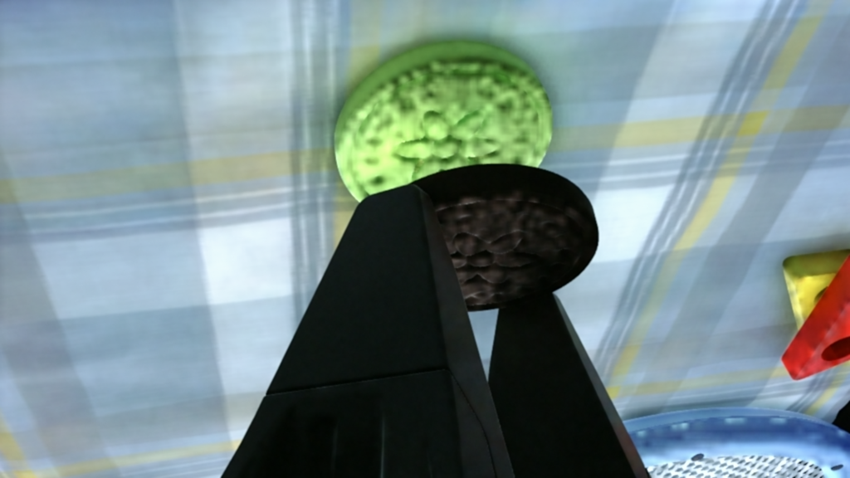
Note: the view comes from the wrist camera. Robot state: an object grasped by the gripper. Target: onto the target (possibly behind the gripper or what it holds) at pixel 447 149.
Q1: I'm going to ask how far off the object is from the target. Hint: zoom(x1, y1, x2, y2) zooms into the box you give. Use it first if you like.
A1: zoom(190, 0, 630, 440)
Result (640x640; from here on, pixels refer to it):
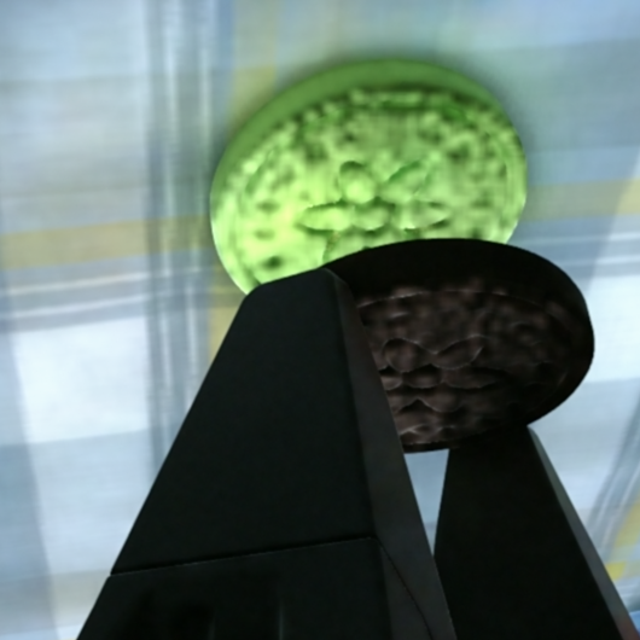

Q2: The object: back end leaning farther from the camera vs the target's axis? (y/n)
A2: yes

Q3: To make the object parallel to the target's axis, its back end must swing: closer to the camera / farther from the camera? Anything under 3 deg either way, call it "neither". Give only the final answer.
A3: closer

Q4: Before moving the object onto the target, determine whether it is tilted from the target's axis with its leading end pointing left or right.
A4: right

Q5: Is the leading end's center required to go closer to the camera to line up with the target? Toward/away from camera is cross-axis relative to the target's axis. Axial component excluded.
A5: no

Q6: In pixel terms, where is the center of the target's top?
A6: x=375, y=218

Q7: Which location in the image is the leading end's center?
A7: x=419, y=335

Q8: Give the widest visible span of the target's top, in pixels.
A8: 321

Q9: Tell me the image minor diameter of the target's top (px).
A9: 232

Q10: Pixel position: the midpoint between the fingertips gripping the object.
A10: x=420, y=366

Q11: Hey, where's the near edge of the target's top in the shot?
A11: x=334, y=94

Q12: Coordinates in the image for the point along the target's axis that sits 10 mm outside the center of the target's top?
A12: x=391, y=268

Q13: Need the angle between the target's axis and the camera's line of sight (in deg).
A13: 43

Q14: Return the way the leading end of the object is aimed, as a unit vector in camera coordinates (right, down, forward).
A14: [-0.12, -0.86, 0.49]

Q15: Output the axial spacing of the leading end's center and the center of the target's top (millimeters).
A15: 26

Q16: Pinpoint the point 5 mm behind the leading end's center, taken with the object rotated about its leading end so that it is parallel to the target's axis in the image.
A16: x=429, y=366

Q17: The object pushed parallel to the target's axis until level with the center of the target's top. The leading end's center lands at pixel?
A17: x=373, y=197

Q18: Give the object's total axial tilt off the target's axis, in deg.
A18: 13

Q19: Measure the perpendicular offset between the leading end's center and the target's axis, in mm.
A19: 4
